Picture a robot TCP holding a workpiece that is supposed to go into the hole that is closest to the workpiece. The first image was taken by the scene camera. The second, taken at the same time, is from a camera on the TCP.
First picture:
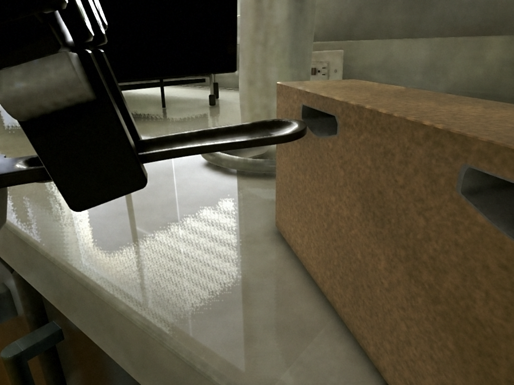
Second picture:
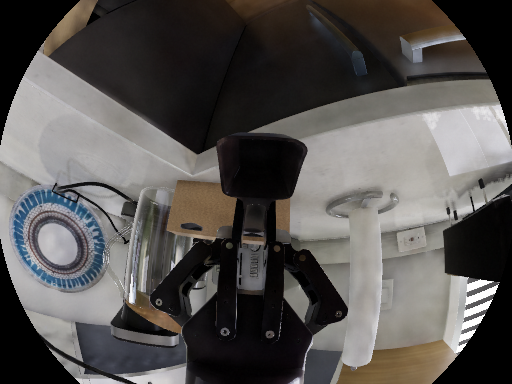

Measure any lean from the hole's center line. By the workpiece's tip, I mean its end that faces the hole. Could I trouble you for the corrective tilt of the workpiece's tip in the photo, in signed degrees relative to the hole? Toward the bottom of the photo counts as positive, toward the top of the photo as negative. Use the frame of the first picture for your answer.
+7°
